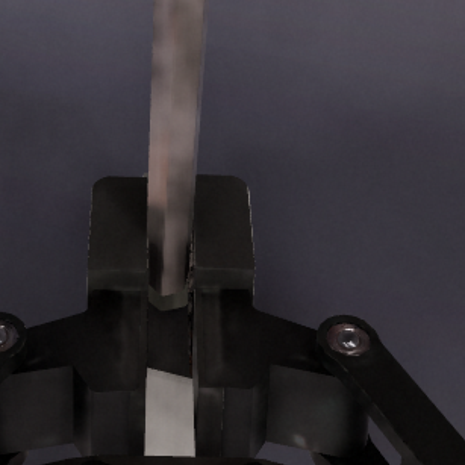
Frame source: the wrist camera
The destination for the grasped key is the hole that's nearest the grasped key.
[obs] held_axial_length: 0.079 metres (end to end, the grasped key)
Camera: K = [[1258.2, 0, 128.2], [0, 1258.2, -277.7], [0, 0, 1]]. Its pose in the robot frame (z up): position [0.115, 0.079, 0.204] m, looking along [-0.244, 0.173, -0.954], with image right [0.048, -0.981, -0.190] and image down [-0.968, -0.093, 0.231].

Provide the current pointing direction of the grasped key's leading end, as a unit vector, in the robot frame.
[-0.90, 0.05, -0.43]
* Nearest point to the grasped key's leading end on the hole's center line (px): (168,244)
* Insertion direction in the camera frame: [-0.01, 0.90, 0.44]
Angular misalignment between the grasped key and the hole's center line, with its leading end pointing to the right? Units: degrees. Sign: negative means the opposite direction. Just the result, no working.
-1
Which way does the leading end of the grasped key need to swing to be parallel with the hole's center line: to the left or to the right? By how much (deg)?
Right, 1°
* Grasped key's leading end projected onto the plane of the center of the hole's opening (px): (165,322)
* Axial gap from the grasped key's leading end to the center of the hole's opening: 9.2 mm
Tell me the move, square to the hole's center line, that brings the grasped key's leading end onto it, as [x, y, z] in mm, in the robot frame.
[1.1, 0.7, -5.1]
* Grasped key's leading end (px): (167,275)
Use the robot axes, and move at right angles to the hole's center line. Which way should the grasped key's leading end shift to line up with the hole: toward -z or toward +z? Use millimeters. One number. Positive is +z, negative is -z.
-5.1
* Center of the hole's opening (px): (167,290)
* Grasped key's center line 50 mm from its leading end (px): (178,58)
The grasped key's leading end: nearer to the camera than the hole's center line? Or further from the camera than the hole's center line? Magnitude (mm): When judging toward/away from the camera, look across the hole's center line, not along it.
Nearer, 5.3 mm
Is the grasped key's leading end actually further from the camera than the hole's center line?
No
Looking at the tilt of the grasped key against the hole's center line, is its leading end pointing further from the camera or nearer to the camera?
Further
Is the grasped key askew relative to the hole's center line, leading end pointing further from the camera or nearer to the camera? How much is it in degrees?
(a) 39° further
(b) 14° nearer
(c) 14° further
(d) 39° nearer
c
